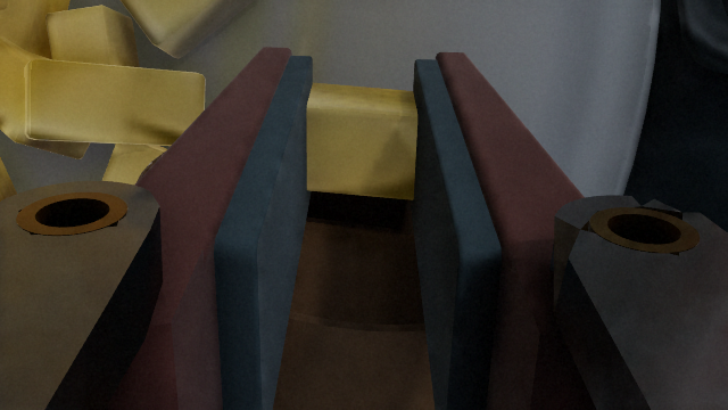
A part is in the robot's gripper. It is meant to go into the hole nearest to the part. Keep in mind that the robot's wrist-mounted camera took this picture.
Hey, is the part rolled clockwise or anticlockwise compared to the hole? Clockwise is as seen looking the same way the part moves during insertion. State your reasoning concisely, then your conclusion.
Across its leading end, its midline runs from [283, 173] to [422, 185]
Matched to the hole, that would run from [282, 175] to [421, 182]
So it's rolled about 6° clockwise
Answer: clockwise
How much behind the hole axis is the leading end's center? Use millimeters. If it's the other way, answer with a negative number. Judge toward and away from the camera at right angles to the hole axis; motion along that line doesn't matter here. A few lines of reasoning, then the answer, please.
Leading end at [352, 179], hole at [344, 203]
Gap along the axis ≈ 7.8 mm
Pushed straight in, it lands at [343, 227]
Its miss has a component of 23.7 px toward the viewer
Scale that way ≈ 3.11 px/mm
Offset = 23.7 / 3.11 = 7.6 mm
Answer: -7.6
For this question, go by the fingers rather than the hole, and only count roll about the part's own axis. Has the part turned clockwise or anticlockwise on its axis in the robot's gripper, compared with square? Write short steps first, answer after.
Across its leading end, its midline runs from [283, 173] to [422, 185]
Square in the fingers, that would run from [282, 174] to [422, 183]
So it's rolled about 4° clockwise
Answer: clockwise
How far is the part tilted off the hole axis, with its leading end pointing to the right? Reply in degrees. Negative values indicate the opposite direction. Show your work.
Leading end at [352, 179]
10 mm back along its center line: [357, 110]
If it were straight, that would be at [364, 113]
The difference has a component of 7.8 px to the left
At about 7.39 px/mm, that's 7.8 / 7.39 = 1.1 mm
Its rear end leans asin(1.1 / 10) = 6° that way, so its leading end points to the right
Answer: 6
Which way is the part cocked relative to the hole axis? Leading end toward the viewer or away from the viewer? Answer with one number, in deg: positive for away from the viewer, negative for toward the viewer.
-4
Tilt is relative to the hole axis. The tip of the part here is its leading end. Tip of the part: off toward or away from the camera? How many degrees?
Toward, 4°
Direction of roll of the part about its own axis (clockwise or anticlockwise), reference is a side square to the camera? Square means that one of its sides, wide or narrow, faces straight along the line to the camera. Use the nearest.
clockwise
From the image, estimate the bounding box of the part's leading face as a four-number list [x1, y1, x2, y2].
[274, 157, 422, 203]
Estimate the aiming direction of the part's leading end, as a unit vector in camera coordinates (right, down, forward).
[-0.07, 0.92, 0.39]
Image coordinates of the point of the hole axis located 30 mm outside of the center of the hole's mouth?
[379, 10]
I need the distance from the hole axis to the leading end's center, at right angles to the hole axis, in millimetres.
7.6
